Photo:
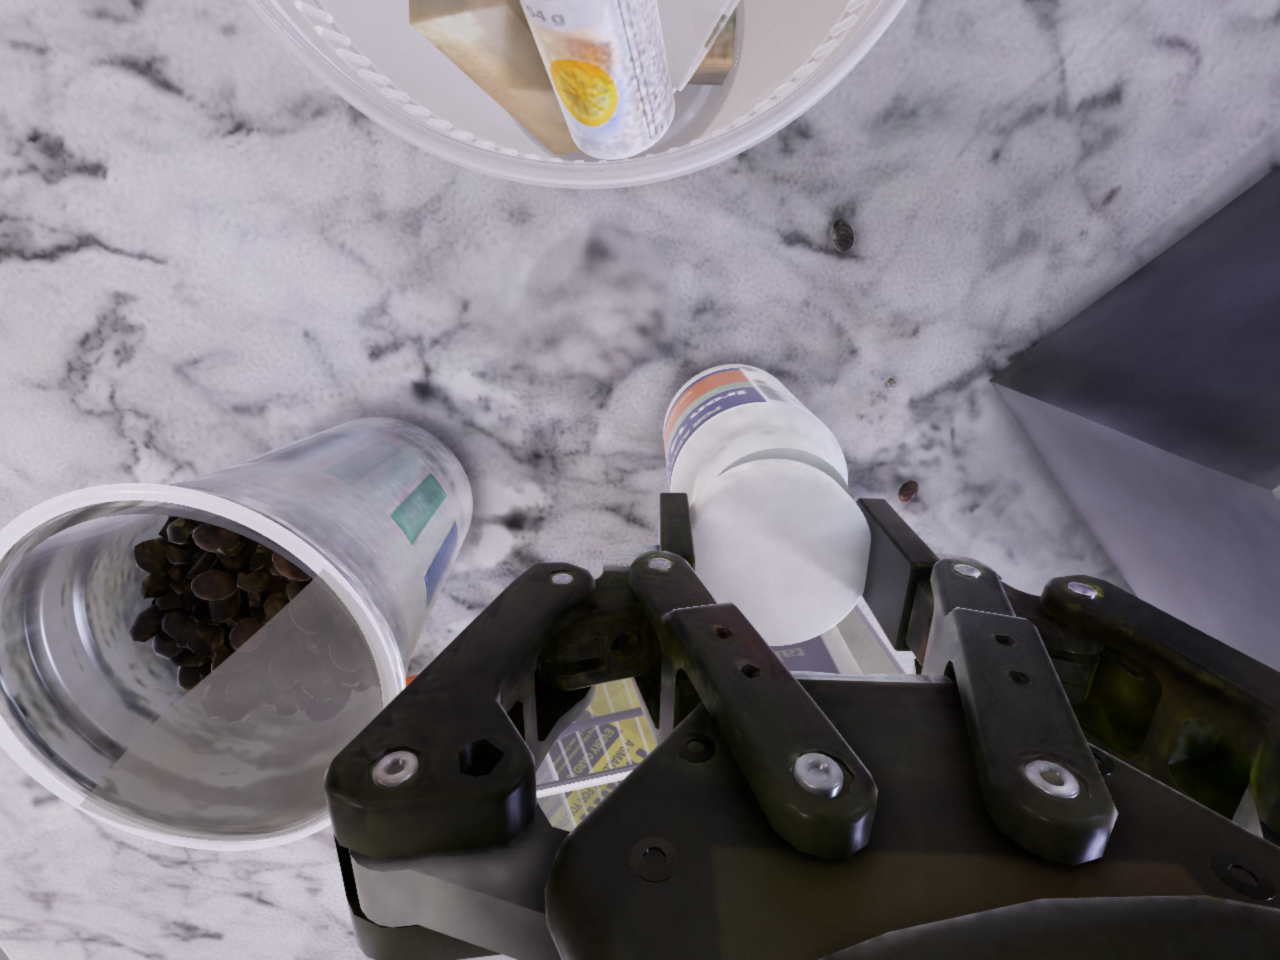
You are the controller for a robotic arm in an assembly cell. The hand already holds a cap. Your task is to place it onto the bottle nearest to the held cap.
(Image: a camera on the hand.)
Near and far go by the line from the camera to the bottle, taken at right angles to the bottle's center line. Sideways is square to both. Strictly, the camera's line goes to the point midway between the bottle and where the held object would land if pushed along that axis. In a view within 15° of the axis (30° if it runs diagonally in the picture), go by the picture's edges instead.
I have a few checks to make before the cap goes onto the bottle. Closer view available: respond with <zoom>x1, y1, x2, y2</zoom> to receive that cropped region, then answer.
<zoom>580, 400, 910, 730</zoom>
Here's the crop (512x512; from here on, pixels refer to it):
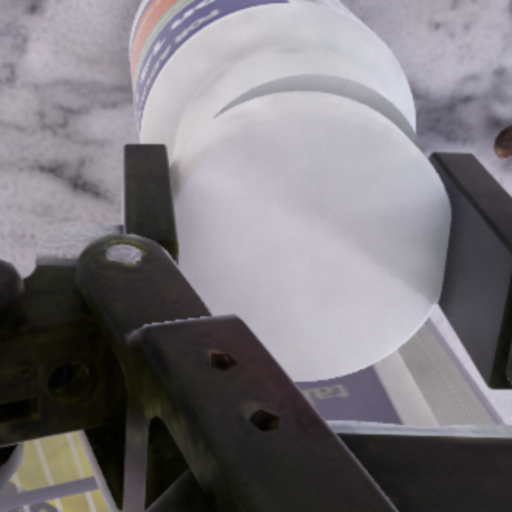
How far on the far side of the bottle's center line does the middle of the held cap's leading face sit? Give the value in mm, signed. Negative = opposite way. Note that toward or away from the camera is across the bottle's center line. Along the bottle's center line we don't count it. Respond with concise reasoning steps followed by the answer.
Leading end at (294, 225), bottle at (303, 191)
Gap along the axis ≈ 2.2 mm
Pushed straight on, it lands at (291, 220)
Its miss has a component of 21.7 px to the far side
Scale that way ≈ 5.39 px/mm
Offset = 21.7 / 5.39 = 4.0 mm
Final answer: 4.0
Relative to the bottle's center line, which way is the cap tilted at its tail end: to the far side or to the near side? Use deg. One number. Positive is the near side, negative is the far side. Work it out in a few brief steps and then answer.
Leading end at (294, 225)
10 mm back along its center line: (304, 250)
If it were straight, that would be at (306, 253)
The difference has a component of 3.2 px to the near side
At about 5.67 px/mm, that's 3.2 / 5.67 = 0.6 mm
Its tail end leans asin(0.6 / 10) = 3° that way, so its leading end points to the far side
Final answer: 3
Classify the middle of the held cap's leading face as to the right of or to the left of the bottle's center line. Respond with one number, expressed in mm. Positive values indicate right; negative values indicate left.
-3.8
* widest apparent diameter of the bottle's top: 247 px
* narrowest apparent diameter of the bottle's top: 217 px
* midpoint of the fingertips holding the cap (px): (289, 196)
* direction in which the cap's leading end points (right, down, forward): [0.03, -0.29, 0.96]
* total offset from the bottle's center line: 5.6 mm
